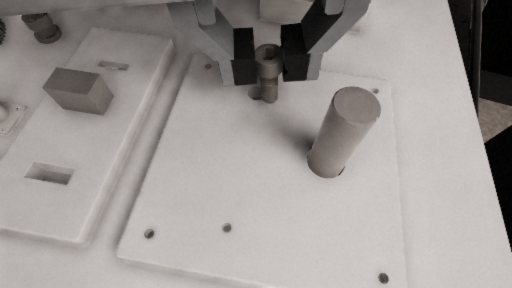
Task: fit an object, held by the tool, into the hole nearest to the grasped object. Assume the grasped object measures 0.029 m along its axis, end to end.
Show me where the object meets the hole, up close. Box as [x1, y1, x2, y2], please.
[210, 30, 310, 130]
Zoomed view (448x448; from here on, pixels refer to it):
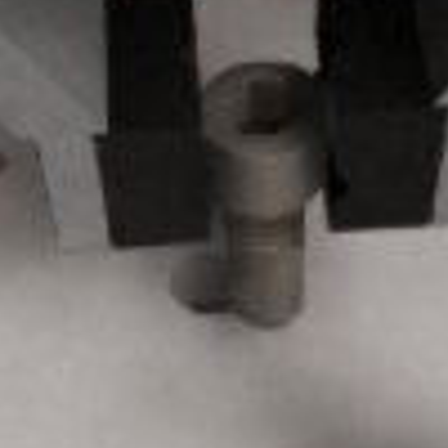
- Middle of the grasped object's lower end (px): (266,302)
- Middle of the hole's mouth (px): (207,282)
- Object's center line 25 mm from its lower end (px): (263,134)
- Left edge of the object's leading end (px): (229,301)
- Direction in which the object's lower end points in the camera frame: [0.05, 0.49, 0.87]
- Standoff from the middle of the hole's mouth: 3 mm
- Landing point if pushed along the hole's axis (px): (264,318)
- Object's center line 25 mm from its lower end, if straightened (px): (283,135)
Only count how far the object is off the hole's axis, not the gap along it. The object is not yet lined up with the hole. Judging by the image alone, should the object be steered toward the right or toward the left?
Toward the left
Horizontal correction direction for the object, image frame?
left
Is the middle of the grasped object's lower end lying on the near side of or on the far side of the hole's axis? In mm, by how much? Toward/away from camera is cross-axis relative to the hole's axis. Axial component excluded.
Near side, 5 mm
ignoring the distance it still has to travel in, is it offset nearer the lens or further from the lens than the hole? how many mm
nearer the lens, 5 mm
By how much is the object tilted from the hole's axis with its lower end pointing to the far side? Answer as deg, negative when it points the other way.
0
